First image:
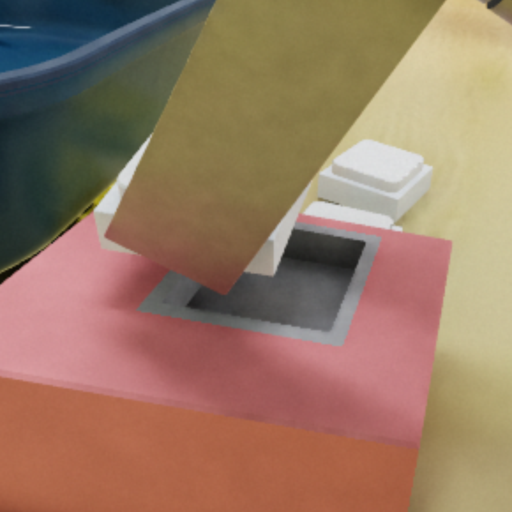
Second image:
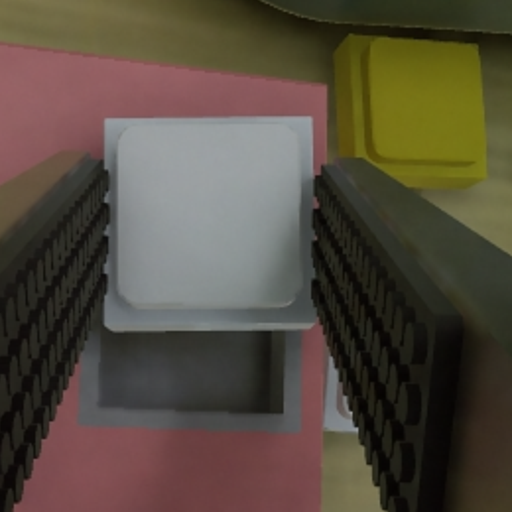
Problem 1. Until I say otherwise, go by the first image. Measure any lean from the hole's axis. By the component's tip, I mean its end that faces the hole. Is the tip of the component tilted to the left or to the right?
The tip is tilted to the right.

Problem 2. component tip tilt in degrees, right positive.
3

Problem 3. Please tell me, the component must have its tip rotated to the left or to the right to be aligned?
To the left.

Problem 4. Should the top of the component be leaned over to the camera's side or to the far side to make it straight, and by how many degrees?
To the far side, 13 degrees.

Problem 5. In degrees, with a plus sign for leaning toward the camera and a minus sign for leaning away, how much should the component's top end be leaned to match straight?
-13°

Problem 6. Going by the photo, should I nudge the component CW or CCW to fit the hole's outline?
Nudge it 3° CW.

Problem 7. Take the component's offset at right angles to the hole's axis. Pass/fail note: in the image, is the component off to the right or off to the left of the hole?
Off to the left

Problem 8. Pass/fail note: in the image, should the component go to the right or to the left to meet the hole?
To the right

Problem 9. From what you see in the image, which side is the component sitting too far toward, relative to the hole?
The left
